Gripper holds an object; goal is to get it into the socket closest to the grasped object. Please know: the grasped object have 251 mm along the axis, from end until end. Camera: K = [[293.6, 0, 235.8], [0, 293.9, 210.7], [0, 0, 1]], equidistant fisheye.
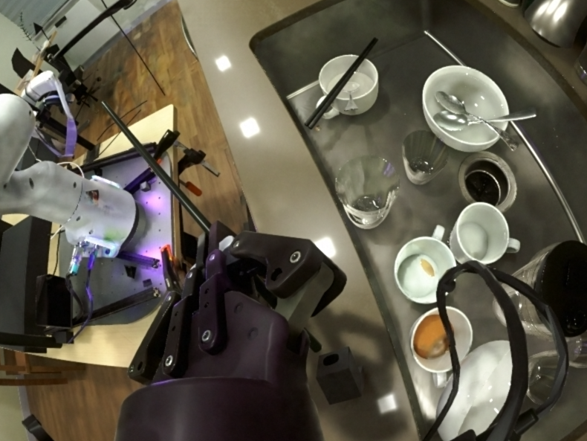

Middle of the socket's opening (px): [331, 359]
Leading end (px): [318, 349]
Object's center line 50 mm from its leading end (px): [276, 304]
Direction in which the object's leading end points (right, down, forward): [0.66, 0.75, -0.03]
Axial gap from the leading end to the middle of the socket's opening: 14.4 mm
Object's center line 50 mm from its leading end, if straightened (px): [292, 294]
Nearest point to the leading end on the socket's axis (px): [324, 345]
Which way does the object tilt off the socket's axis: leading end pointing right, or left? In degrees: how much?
Right, 15°
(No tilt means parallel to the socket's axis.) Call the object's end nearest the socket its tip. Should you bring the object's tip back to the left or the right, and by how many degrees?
The left, 15°
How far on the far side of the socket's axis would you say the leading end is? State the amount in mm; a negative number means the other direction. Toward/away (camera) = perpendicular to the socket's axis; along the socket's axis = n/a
-1.3
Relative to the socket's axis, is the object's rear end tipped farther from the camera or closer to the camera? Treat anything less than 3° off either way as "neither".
neither
